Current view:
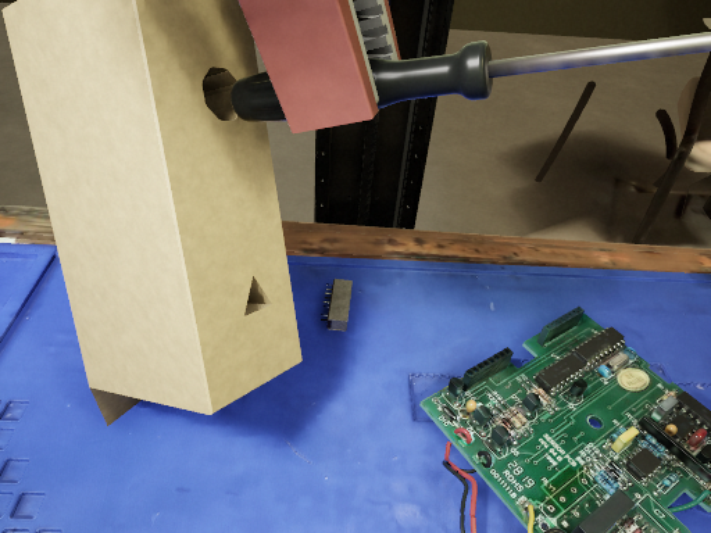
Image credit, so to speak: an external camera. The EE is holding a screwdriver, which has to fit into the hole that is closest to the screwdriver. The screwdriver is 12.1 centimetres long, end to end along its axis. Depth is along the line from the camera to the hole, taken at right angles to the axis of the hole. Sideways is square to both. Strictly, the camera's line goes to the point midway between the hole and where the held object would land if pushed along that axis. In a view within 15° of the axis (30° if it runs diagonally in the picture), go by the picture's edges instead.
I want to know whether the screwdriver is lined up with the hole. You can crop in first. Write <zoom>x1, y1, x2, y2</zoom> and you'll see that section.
<zoom>160, 20, 300, 160</zoom>
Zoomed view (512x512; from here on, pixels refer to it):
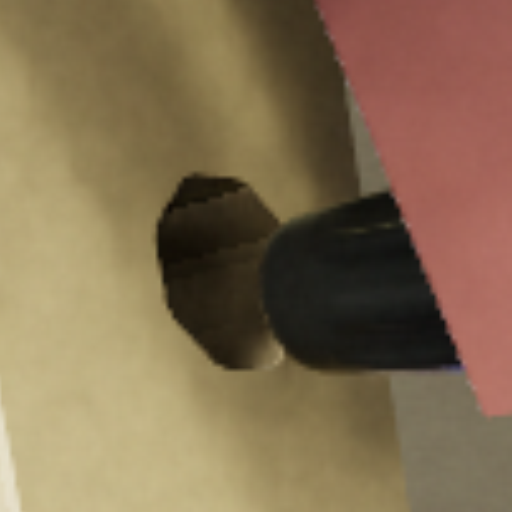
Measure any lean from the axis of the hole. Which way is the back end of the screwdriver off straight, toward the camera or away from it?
Away from the camera, by 9°.
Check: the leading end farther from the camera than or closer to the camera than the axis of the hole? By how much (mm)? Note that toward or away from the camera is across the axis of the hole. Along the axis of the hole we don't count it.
farther, 0.7 mm
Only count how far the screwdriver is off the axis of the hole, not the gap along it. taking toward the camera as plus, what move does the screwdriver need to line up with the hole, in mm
+0.7 mm
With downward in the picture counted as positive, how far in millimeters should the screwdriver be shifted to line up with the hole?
-2.4 mm
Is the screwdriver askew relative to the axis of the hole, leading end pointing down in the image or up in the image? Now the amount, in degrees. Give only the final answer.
up, 6 deg
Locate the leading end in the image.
(289, 298)
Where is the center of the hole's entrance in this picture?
(232, 273)
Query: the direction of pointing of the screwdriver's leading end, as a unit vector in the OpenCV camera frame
[-0.92, -0.02, 0.40]
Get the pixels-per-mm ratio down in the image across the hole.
16.2
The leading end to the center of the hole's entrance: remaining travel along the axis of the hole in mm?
3.6 mm
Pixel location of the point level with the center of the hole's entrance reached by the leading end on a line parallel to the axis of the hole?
(251, 308)
